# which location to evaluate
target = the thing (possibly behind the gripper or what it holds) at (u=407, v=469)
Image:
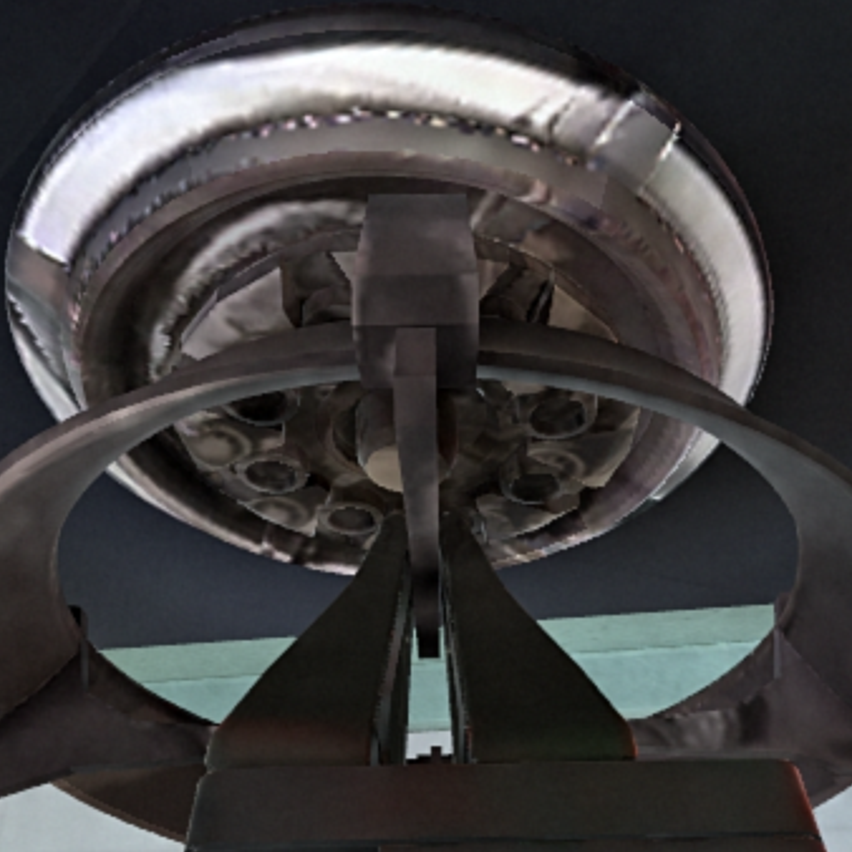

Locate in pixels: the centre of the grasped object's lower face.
[431, 598]
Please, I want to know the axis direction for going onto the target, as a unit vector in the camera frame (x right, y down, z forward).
[-0.01, -0.89, 0.45]
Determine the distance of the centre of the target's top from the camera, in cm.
25.3 cm
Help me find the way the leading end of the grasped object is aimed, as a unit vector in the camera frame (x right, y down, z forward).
[-0.02, -0.82, 0.57]
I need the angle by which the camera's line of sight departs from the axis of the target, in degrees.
54.4°
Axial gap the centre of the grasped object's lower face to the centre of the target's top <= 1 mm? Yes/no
No
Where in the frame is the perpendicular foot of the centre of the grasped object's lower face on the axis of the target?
[405, 594]
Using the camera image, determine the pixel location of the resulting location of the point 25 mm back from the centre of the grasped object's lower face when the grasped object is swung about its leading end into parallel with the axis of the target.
[431, 678]
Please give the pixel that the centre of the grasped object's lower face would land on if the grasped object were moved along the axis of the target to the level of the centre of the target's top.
[431, 474]
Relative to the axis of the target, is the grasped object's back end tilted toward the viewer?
Yes
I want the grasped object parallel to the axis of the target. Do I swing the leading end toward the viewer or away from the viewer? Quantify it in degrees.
Toward, 8.0°
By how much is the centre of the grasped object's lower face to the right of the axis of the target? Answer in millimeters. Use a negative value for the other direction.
7.7
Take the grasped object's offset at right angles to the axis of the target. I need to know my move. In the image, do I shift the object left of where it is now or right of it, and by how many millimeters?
Left of it, 7.7 mm
